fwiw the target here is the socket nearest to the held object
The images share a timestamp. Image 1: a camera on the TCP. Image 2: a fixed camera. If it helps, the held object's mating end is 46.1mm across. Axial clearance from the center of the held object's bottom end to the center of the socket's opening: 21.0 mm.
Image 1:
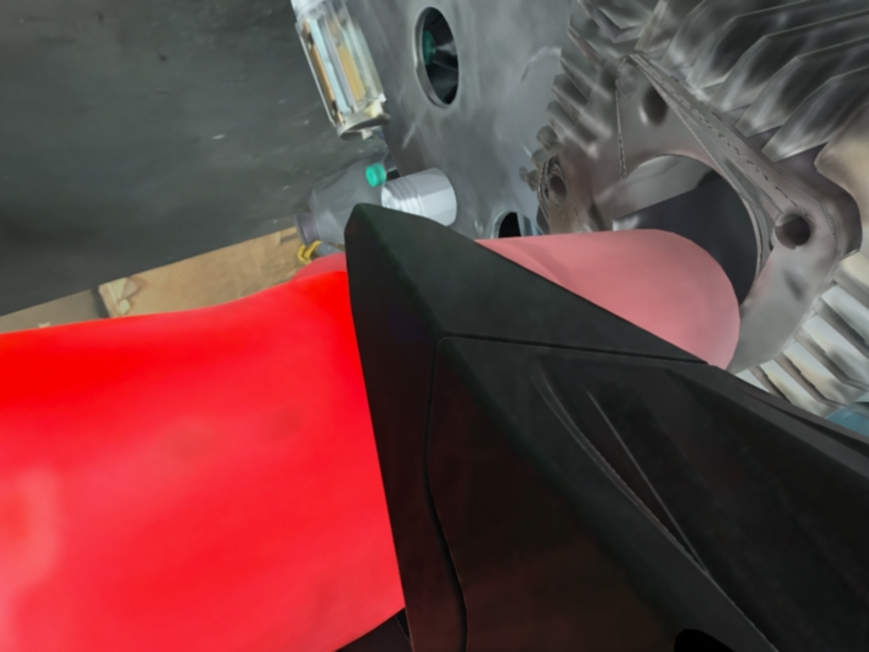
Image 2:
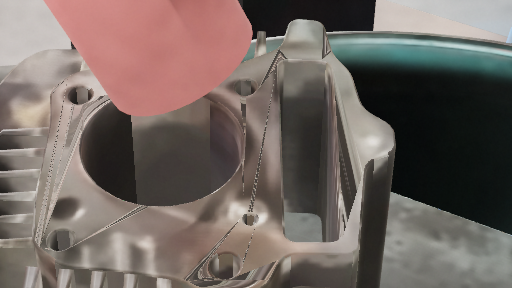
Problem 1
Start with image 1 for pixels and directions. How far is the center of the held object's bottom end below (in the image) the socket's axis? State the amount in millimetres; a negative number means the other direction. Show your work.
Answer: Leading end at (641, 319), socket at (674, 244)
Gap along the axis ≈ 21.0 mm
Pushed straight in, it lands at (698, 292)
Its miss has a component of 53.8 px down in the image
Scale that way ≈ 3.67 px/mm
Offset = 53.8 / 3.67 = 14.7 mm
So: 14.7
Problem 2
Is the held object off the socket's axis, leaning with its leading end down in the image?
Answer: yes
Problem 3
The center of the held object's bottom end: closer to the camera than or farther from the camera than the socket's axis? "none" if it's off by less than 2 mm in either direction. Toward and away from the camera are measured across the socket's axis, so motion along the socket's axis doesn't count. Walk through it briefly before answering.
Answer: Image 1: leading end at (641, 319), socket at (674, 244)
Image 2: leading end at (181, 61), socket at (162, 144)
Let g be the gap along the axis, d the offset away from image 1's camera, and s the offset downward in image 1
s ≈ 14.7 mm
In image 1 it looks 14.2 mm out along the axis: 0.71 g + 0.7 d - 0.04 s = 14.2
In image 2 it looks 24.0 mm out along the axis: 0.7 g - 0.33 d + 0.64 s = 24.0
Solving: g = 20.8 mm, d = 0.0 mm
So: none
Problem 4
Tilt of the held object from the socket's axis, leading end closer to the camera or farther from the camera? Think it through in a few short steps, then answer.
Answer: If it were straight, the held object would be seen about 51° from end-on
It's seen about 24° from end-on
Its tail end leans 51 - 24 = 27° closer to the camera, so its leading end points farther from the camera
So: farther
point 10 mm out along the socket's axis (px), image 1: (647, 255)
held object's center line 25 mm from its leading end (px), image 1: (597, 335)
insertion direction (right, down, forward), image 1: [0.87, -0.35, 0.35]
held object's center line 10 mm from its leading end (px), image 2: (165, 35)
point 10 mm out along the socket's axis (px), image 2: (161, 120)
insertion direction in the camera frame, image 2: [-0.01, 0.70, 0.72]
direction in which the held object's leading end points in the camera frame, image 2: [0.43, 0.71, 0.56]
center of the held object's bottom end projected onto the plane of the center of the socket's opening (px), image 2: (182, 112)
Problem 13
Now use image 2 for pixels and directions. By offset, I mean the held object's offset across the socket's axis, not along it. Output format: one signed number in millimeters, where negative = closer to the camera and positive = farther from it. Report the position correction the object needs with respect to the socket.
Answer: -13.2
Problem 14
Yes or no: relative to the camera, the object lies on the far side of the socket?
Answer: Yes
